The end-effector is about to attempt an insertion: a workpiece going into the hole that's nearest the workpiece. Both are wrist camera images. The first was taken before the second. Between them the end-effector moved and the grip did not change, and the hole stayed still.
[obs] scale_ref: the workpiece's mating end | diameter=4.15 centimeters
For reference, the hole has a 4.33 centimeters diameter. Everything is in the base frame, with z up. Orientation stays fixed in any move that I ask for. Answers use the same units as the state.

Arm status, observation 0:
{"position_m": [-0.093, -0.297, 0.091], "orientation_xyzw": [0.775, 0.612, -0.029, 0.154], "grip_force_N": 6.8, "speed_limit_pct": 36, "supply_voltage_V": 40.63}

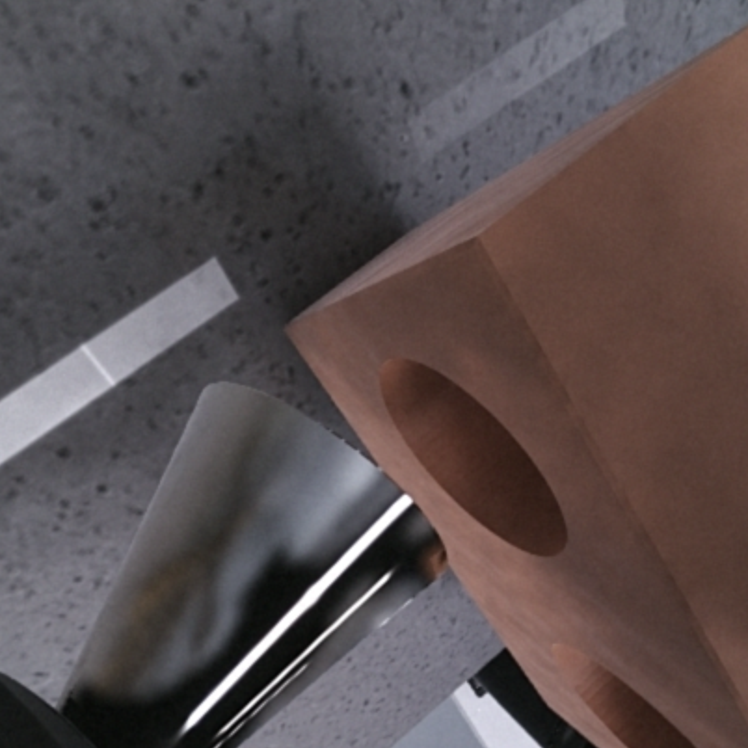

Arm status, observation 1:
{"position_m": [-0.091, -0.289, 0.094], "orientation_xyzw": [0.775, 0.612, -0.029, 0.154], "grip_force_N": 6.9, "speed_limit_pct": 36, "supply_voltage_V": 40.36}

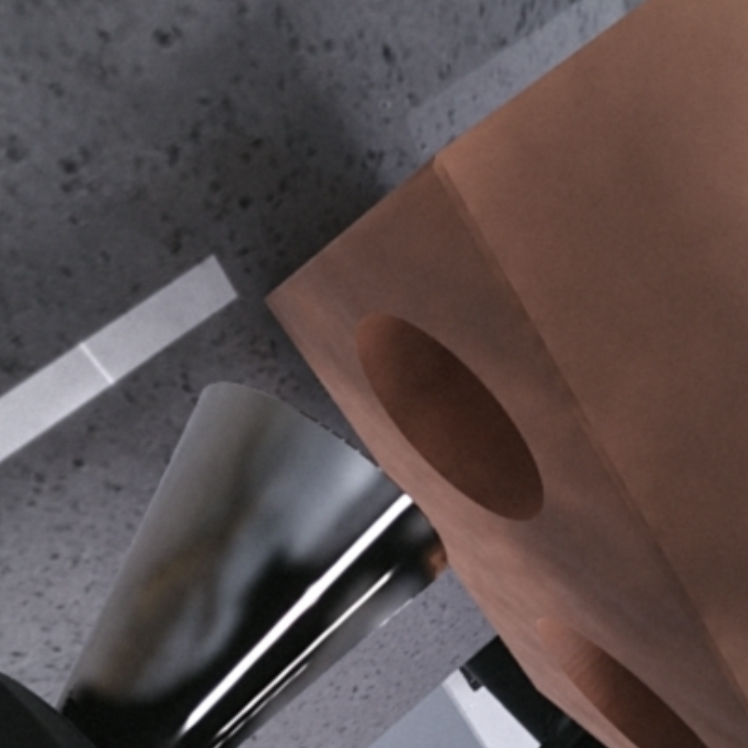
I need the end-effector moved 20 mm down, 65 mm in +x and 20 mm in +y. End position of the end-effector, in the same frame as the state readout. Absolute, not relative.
[-0.026, -0.269, 0.074]
